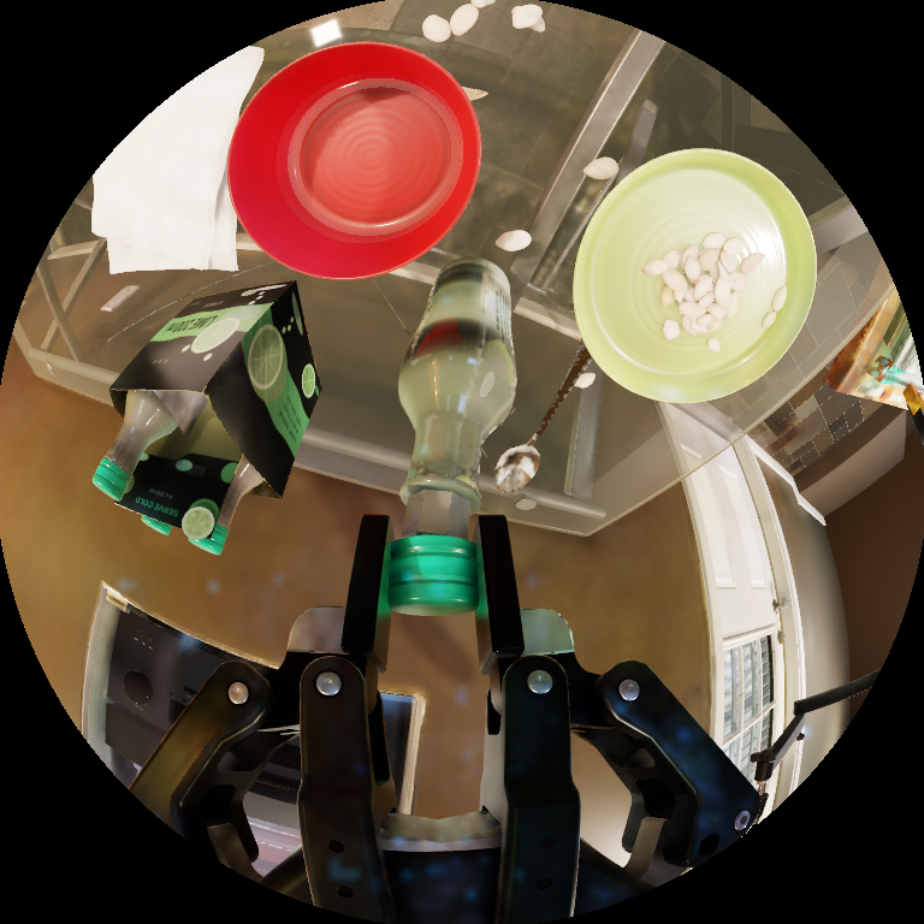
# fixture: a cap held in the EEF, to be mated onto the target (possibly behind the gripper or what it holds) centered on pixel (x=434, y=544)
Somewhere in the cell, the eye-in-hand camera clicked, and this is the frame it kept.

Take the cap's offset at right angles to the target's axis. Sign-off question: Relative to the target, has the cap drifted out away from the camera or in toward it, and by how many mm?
In toward the camera, 5.3 mm

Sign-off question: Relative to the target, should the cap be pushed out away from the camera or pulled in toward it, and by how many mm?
Out away from the camera, 5.3 mm

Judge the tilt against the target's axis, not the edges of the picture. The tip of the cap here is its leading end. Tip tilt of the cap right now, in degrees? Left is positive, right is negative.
+7°
